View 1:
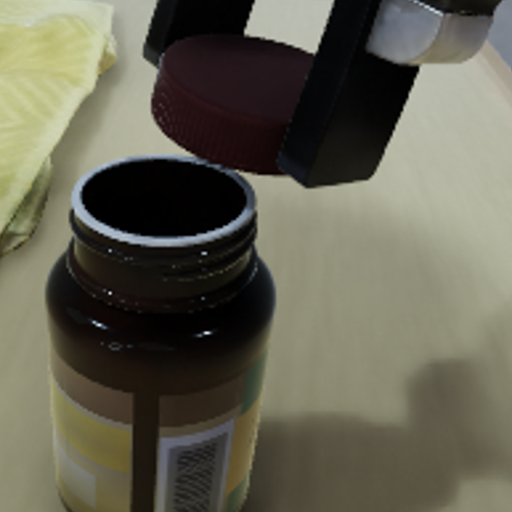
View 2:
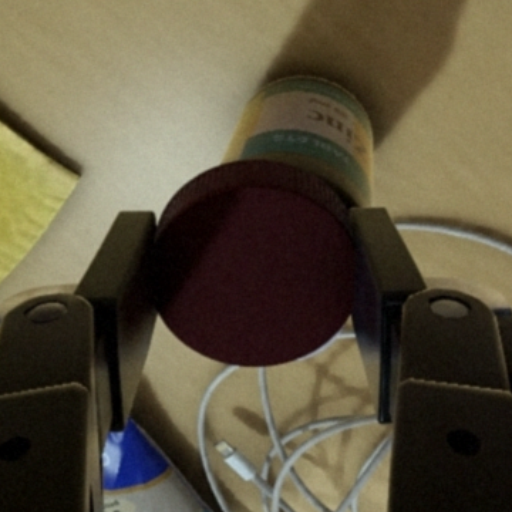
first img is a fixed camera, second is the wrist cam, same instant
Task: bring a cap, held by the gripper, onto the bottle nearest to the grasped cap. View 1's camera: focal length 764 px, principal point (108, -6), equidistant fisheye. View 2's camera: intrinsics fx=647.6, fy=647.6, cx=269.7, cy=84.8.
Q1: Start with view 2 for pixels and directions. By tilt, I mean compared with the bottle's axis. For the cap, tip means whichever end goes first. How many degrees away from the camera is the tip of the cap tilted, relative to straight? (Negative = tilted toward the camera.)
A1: 5.6°

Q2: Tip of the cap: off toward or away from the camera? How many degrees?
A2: Away, 5.6°

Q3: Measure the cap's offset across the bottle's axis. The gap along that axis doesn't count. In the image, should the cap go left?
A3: No

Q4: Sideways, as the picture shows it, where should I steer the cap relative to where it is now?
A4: Further right

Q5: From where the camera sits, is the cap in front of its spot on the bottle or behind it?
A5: in front

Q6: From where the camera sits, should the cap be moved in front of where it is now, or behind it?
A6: behind
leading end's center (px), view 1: (250, 121)
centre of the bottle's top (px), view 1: (164, 193)
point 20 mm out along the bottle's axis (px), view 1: (166, 96)
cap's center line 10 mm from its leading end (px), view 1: (261, 76)
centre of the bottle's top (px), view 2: (270, 304)
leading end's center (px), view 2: (255, 250)
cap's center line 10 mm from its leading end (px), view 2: (254, 280)
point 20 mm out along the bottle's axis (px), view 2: (256, 372)
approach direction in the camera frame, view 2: [0.14, -0.38, 0.91]
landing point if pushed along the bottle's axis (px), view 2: (262, 223)
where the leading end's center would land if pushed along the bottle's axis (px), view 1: (247, 163)
